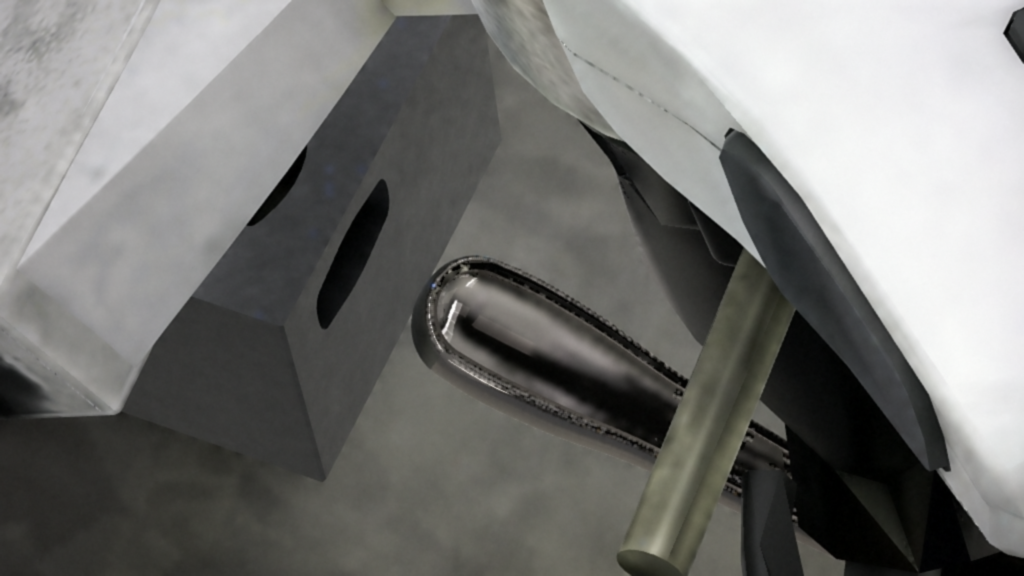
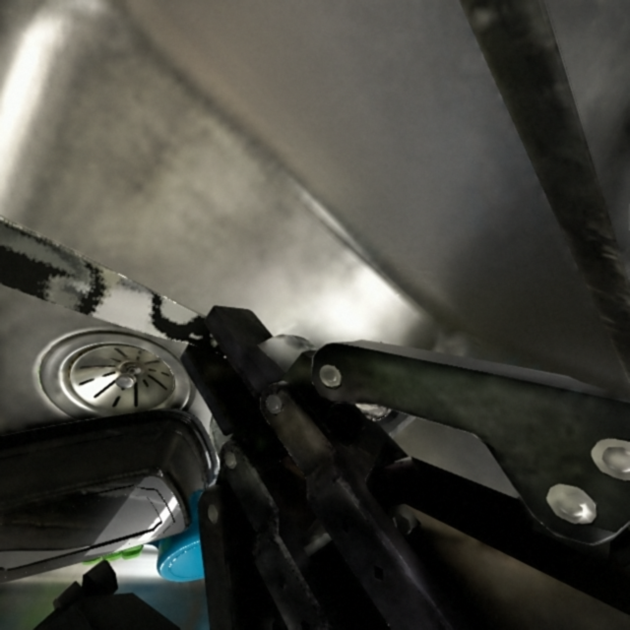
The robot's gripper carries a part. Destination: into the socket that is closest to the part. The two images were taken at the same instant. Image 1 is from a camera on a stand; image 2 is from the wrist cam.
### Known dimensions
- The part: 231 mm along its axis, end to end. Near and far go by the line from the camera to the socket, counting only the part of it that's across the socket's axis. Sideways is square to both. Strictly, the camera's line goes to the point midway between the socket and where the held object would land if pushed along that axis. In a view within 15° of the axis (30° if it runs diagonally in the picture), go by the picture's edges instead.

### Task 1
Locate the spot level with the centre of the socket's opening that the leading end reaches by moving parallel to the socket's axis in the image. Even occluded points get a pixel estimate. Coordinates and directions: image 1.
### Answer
[344, 266]
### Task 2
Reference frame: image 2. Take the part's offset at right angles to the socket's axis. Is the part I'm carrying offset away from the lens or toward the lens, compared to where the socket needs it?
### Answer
It's offset toward the lens.
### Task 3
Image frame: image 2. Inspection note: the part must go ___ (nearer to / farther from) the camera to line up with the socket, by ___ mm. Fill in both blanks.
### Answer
Farther from, 2.9 mm
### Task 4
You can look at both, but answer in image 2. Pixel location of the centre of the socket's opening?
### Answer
[387, 410]
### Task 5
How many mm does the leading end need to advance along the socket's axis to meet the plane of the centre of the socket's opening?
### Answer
12.2 mm
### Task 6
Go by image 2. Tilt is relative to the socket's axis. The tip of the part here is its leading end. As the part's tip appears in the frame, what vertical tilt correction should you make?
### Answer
Tip tilted up
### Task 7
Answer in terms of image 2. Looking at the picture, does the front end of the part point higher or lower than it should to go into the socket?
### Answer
lower
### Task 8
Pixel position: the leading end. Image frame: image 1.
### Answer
[420, 291]
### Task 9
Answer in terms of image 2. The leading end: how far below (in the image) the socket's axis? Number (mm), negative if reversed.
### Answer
-0.5
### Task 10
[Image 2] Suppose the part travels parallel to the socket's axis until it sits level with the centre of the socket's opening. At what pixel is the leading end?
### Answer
[390, 409]
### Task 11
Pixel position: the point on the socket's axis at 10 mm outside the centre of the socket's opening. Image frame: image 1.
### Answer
[415, 274]
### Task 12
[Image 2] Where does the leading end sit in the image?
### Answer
[384, 410]
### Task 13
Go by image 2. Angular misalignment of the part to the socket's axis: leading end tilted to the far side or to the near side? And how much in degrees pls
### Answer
near side, 10°
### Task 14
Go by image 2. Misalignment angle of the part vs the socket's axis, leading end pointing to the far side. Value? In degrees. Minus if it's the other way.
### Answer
-10
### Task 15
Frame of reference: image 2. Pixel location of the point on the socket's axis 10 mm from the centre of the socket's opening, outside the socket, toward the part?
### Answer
[382, 412]
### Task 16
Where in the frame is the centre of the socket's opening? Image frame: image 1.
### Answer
[353, 254]
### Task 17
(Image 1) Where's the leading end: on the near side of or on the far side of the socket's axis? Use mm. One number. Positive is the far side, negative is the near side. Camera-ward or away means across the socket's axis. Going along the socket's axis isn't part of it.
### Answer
-1.9
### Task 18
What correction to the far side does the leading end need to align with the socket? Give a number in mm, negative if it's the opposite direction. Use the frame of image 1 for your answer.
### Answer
+1.9
